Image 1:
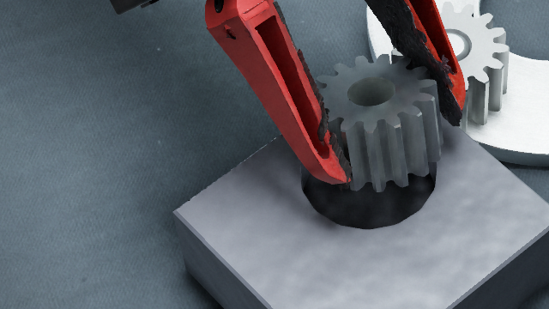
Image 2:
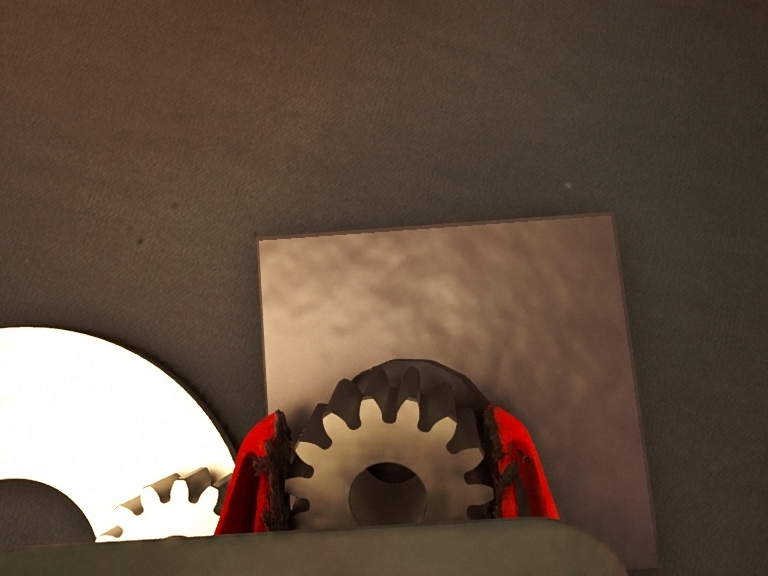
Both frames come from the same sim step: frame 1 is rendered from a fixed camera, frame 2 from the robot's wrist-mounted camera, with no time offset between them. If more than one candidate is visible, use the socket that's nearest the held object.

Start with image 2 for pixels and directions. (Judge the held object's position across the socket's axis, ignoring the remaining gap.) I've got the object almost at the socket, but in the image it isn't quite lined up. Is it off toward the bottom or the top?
top

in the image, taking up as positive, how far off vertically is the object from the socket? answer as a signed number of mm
+1 mm

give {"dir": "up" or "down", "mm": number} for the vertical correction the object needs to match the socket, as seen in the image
{"dir": "down", "mm": 1}

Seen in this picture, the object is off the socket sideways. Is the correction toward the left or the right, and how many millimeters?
Toward the right, 5 mm

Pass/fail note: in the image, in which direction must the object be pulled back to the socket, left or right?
Right

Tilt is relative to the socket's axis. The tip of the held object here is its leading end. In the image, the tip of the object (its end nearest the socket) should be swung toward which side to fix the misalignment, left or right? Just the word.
left

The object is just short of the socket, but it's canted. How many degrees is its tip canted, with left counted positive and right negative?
-5.1°

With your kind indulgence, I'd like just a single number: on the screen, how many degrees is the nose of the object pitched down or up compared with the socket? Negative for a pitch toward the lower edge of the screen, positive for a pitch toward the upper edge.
+15.6°

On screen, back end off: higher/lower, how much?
Lower, 15.6°

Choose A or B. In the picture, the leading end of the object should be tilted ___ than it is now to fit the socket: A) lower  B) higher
A
